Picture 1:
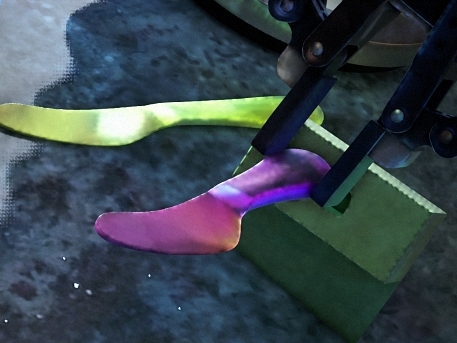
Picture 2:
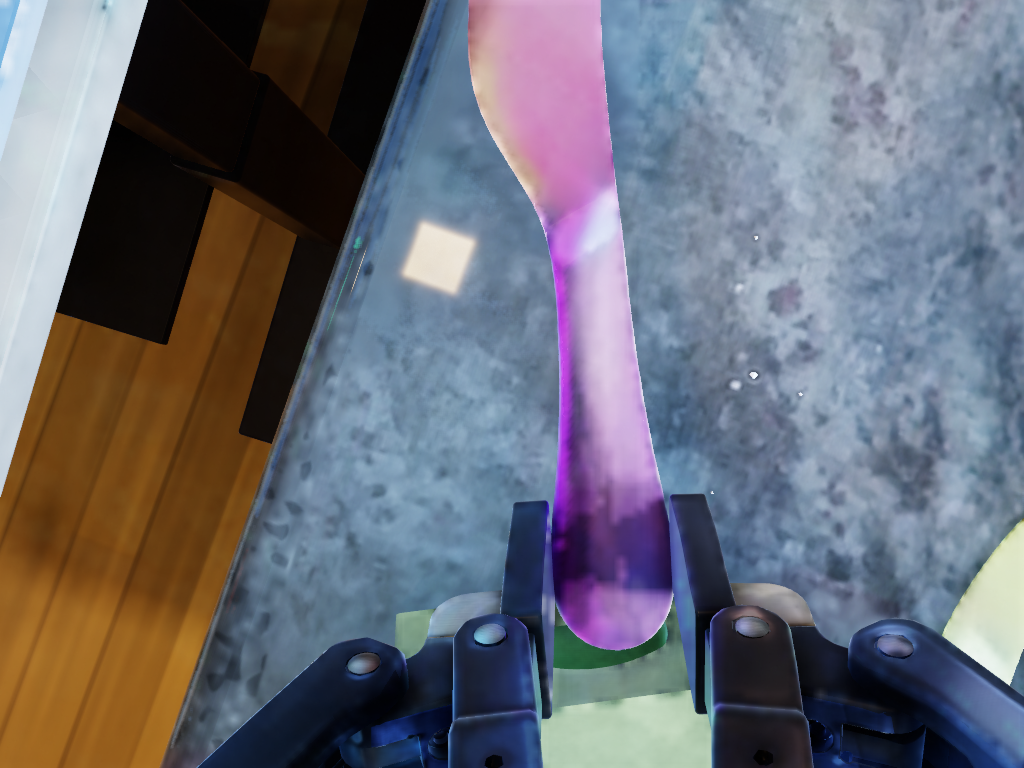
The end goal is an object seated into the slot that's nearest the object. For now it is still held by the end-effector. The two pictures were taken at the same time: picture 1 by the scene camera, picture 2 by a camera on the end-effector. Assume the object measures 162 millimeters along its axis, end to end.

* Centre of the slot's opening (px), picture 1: (318, 182)
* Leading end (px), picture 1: (315, 164)
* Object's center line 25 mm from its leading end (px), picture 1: (291, 174)
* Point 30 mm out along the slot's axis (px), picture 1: (301, 180)
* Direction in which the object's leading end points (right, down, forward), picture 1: [0.40, -0.15, 0.90]
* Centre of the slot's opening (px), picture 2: (598, 643)
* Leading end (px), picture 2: (620, 642)
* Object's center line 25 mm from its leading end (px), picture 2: (610, 527)
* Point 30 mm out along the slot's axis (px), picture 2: (586, 528)
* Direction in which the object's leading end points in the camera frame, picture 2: [0.11, 0.95, 0.28]
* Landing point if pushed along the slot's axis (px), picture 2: (622, 660)
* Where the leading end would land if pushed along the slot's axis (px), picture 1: (317, 164)
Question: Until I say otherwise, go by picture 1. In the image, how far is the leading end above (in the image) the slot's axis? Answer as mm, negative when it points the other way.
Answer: 6.9
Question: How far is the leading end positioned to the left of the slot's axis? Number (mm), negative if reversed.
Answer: 0.3
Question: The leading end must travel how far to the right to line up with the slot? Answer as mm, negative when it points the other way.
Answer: 0.3
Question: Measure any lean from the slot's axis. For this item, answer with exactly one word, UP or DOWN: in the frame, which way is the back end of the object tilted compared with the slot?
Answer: DOWN
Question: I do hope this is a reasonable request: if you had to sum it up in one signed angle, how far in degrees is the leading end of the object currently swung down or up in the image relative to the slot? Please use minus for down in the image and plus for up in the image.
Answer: +11°
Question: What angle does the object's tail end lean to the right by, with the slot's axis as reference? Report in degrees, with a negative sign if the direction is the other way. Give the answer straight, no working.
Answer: -9
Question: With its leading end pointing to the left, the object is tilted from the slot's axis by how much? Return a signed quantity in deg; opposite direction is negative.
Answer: -9
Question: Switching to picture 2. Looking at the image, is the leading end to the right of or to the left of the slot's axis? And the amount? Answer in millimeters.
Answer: 4.6 mm right
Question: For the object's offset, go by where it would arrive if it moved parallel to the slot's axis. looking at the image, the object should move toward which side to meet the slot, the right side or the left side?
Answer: the left side
